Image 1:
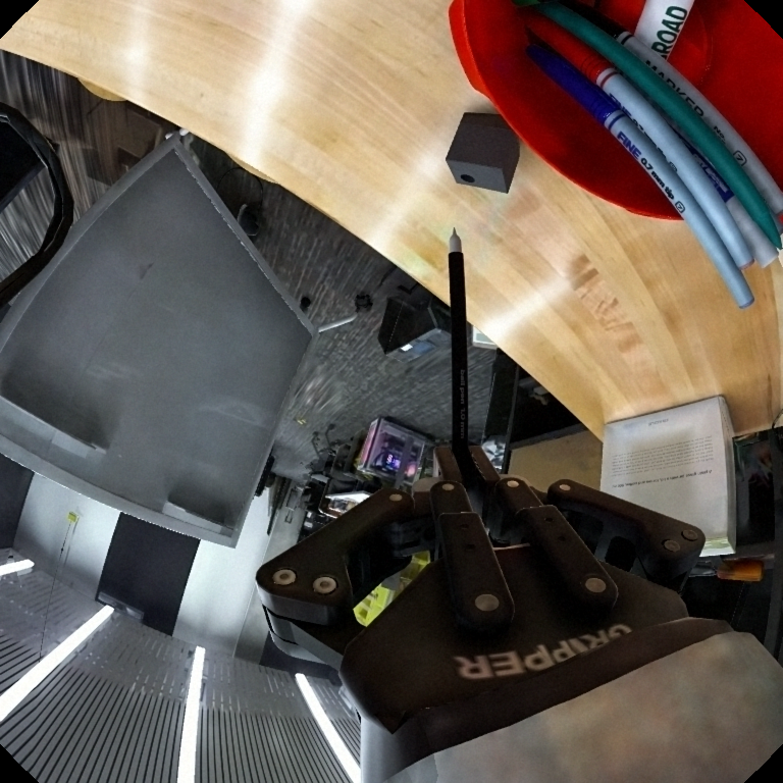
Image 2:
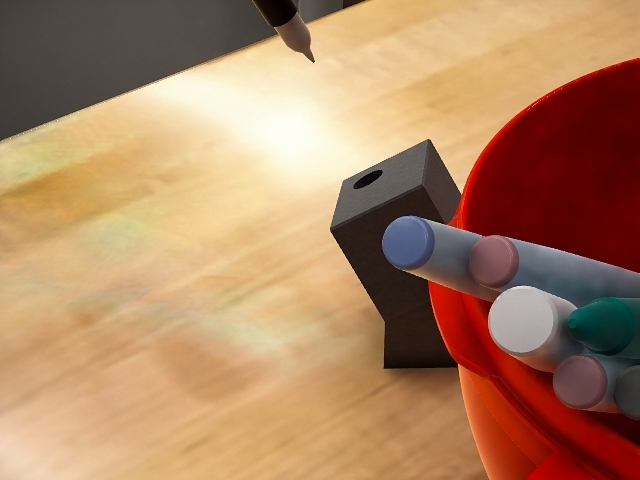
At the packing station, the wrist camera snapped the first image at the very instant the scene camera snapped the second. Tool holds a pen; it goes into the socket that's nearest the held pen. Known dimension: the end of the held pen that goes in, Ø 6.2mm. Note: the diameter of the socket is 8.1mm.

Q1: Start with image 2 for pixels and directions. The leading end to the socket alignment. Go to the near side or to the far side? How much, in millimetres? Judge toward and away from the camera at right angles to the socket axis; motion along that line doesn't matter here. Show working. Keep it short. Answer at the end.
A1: Image 2: leading end at (313, 61), socket at (367, 179)
Image 1: leading end at (454, 227), socket at (467, 178)
Let g be the gap along the axis, d the offset away from image 2's camera, and s the offset to the right in image 2
s ≈ 2.9 mm
In image 2 it looks 29.1 mm out along the axis: 0.96 g + 0.28 d = 29.1
In image 1 it looks 2.0 mm across the axis (right is positive): -0.81 d - 0.59 s = 2.0
Solving: g = 31.6 mm, d = -4.6 mm
So: Far side, 4.6 mm

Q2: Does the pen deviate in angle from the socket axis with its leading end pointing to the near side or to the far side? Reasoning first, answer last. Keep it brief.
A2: If it were straight, the pen would be seen about 78° from end-on
It's seen about 56° from end-on
Its tail end leans 78 - 56 = 22° to the near side, so its leading end points to the far side
So: Far side

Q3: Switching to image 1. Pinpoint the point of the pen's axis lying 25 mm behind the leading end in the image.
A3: (456, 273)

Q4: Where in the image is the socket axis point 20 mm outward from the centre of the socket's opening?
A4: (456, 209)

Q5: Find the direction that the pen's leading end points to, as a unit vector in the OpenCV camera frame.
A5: [0.00, -1.00, 0.05]

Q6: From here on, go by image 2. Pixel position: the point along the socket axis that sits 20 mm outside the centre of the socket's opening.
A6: (325, 107)

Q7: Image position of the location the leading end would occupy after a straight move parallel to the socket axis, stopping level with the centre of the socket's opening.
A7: (381, 178)

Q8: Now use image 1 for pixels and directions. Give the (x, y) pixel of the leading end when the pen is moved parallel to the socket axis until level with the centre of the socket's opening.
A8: (472, 175)
